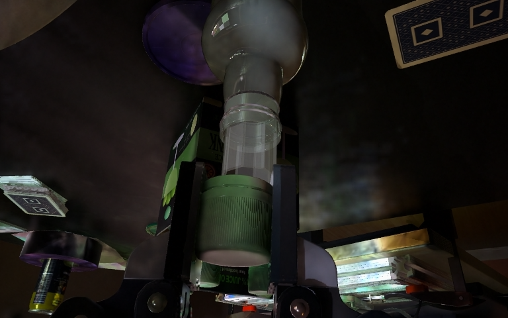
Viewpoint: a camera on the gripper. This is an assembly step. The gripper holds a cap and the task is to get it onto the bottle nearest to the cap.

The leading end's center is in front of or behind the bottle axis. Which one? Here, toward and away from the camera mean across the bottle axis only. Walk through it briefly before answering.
Leading end at x=238, y=190, bottle at x=248, y=178
Gap along the axis ≈ 8.3 mm
Pushed straight on, it lands at x=239, y=168
Its miss has a component of 8.9 px toward the viewer
Scale that way ≈ 1.28 px/mm
Offset = 8.9 / 1.28 = 7.0 mm
Answer: In front
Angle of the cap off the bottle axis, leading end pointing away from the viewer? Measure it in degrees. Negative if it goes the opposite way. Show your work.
Leading end at x=238, y=190
20 mm back along its center line: x=234, y=249
If it were straight, that would be at x=234, y=249
The difference has a component of 0.2 px away from the viewer
At about 0.88 px/mm, that's 0.2 / 0.88 = 0.2 mm
Its rear end leans asin(0.2 / 20) = 1° that way, so its leading end points toward the viewer
Answer: -1
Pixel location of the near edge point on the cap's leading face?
x=238, y=174
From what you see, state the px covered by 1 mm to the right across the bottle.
2.7
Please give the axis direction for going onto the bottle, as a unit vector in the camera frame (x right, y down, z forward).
[0.04, -0.87, 0.49]
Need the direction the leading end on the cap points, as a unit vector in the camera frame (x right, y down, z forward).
[0.04, -0.88, 0.48]
